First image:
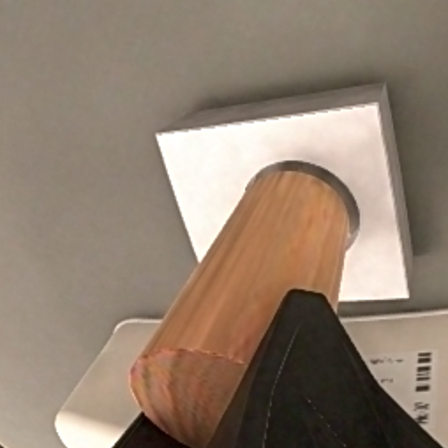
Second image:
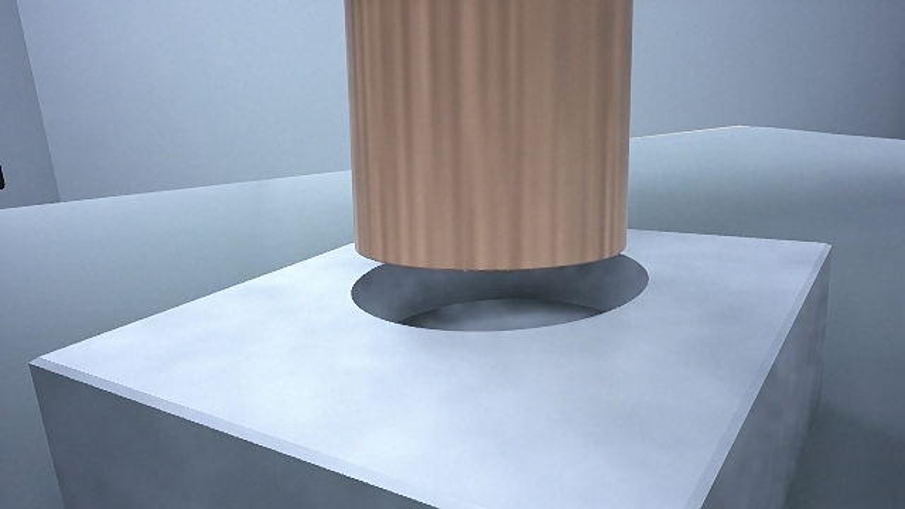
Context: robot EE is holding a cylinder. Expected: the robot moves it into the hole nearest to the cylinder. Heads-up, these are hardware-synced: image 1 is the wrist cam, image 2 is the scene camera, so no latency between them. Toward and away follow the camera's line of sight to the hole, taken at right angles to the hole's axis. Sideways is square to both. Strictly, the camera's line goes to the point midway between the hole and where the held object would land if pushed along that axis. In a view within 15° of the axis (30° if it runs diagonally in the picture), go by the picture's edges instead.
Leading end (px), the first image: (292, 221)
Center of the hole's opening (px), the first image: (299, 216)
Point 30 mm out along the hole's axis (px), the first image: (276, 258)
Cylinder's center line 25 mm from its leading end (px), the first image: (279, 257)
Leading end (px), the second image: (489, 244)
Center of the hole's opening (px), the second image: (497, 277)
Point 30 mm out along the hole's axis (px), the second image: (487, 92)
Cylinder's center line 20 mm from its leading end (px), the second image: (488, 120)
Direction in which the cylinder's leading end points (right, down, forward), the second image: [0.02, 0.98, 0.18]
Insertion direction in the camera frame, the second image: [0.07, 0.96, 0.26]
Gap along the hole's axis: 6 mm
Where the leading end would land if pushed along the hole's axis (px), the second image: (491, 278)
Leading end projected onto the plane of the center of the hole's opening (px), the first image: (296, 214)

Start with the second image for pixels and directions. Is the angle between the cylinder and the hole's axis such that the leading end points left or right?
Left

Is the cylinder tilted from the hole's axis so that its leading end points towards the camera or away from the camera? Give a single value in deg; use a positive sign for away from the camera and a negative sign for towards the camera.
-5
